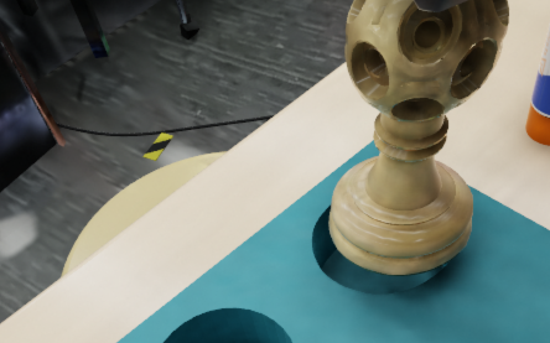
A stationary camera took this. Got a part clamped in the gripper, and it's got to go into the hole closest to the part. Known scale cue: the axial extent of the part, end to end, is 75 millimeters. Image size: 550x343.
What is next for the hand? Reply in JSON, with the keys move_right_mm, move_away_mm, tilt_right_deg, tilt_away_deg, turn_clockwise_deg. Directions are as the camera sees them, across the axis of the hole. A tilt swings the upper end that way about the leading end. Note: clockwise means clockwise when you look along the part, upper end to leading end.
{"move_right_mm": -3.5, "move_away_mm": 2.7, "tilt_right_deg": -3, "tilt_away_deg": -3, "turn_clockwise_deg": 0}
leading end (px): (397, 225)
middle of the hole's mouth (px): (381, 236)
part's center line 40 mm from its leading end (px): (417, 57)
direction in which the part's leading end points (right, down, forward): [0.12, 0.57, 0.81]
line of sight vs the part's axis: 44.5°
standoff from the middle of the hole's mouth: 7 mm
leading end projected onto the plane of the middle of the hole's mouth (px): (397, 245)
